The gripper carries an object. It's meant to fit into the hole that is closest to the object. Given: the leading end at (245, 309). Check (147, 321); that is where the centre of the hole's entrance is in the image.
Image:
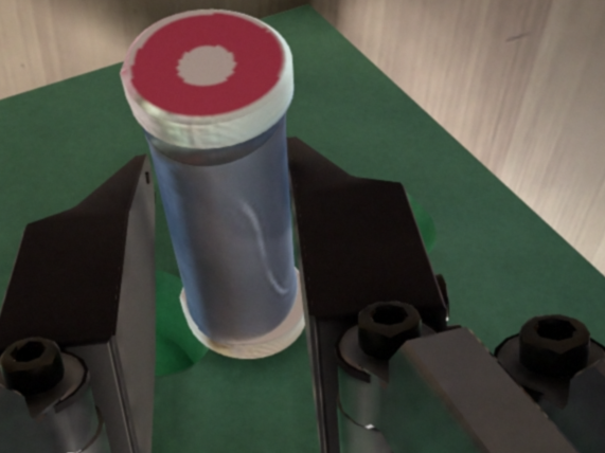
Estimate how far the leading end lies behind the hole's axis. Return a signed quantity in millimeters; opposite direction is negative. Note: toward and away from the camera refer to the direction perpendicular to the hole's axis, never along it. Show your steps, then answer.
Leading end at (245, 309), hole at (147, 321)
Gap along the axis ≈ 9.8 mm
Pushed straight in, it lands at (239, 344)
Its miss has a component of 10.4 px toward the viewer
Scale that way ≈ 4.57 px/mm
Offset = 10.4 / 4.57 = 2.3 mm
Final answer: -2.3
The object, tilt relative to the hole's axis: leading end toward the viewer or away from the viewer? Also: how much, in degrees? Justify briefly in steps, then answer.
If it were straight, the object would be seen about 39° from end-on
It's seen about 33° from end-on
Its tail end leans 39 - 33 = 6° toward the viewer, so its leading end points away from the viewer
Final answer: 6° away
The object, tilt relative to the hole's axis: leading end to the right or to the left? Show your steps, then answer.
Leading end at (245, 309)
50 mm back along its center line: (221, 93)
If it were straight, that would be at (293, 69)
The difference has a component of 68.0 px to the left
At about 7.93 px/mm, that's 68.0 / 7.93 = 8.6 mm
Its tail end leans asin(8.6 / 50) = 10° that way, so its leading end points to the right
Final answer: Right
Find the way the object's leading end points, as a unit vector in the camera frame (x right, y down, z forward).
[0.10, 0.57, 0.82]
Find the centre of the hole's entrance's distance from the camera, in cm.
17.2 cm
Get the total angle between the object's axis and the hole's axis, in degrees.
12
